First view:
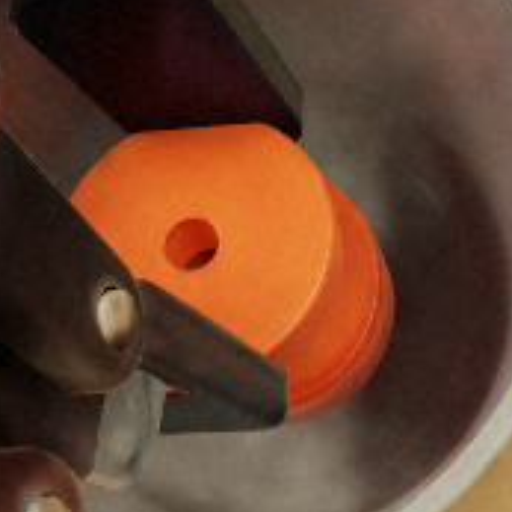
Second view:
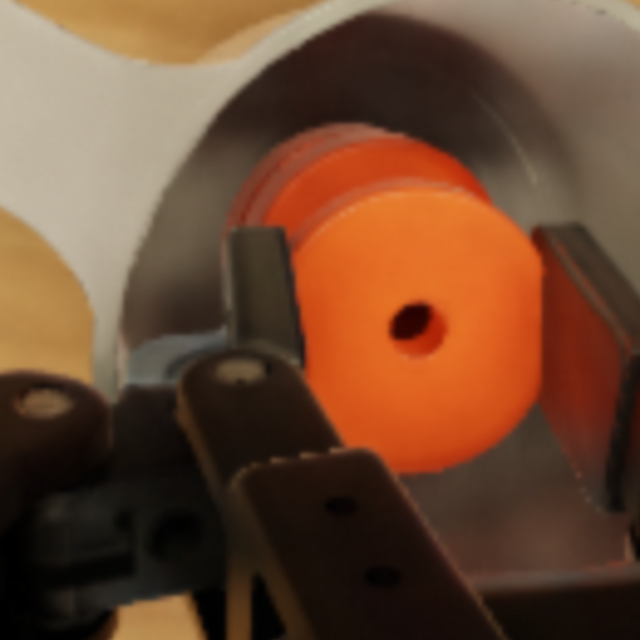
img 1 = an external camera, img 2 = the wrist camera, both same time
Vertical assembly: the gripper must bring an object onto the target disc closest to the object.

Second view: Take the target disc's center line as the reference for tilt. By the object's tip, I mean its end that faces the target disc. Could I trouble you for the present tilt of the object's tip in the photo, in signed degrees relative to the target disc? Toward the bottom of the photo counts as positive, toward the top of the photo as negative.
+2.9°

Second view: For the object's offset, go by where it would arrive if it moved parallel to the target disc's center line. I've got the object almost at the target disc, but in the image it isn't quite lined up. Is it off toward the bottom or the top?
bottom

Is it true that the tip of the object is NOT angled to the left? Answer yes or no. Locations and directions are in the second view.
yes

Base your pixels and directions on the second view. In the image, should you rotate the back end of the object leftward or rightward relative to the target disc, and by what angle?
Rightward, 8.4°
